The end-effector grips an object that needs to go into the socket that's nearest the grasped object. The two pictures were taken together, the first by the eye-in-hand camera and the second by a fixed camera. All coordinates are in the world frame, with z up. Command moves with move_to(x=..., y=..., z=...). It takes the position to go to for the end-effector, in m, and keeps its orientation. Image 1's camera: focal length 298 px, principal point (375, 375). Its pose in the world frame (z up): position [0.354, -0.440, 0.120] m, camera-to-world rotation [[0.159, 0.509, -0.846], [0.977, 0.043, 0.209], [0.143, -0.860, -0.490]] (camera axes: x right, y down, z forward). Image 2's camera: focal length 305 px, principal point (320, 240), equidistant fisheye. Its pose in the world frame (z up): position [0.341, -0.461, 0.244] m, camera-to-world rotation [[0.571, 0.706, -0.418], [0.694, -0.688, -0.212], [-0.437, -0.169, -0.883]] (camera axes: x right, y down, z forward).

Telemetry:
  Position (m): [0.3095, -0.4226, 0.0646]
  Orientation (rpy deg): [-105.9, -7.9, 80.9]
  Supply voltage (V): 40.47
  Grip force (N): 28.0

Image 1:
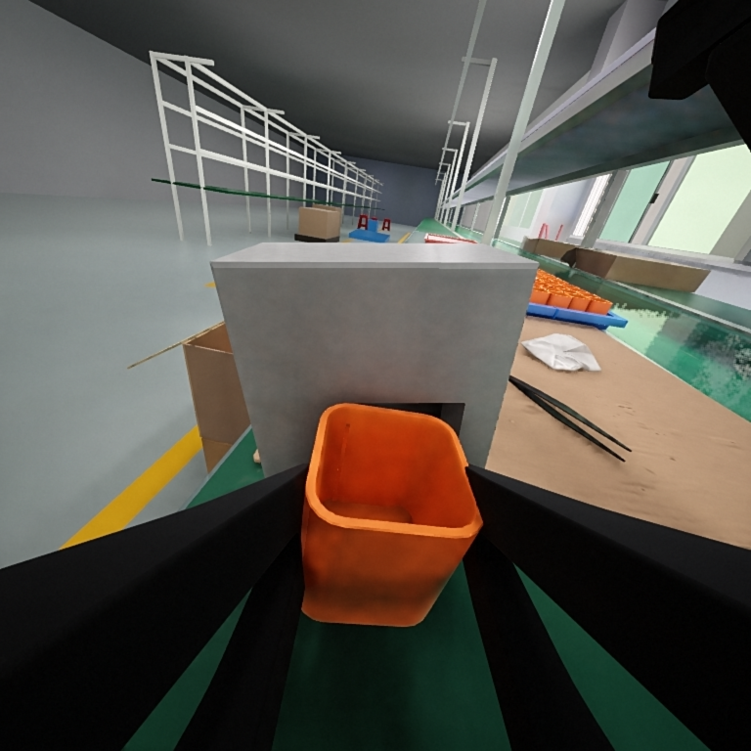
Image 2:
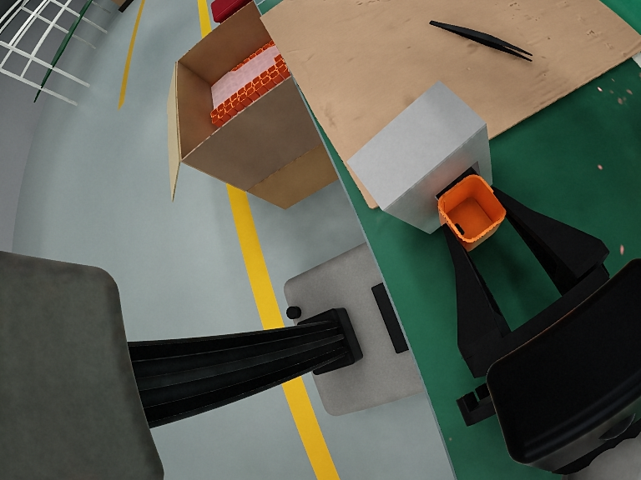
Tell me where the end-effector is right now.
[0.3095, -0.4226, 0.0646]
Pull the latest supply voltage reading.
40.47 V
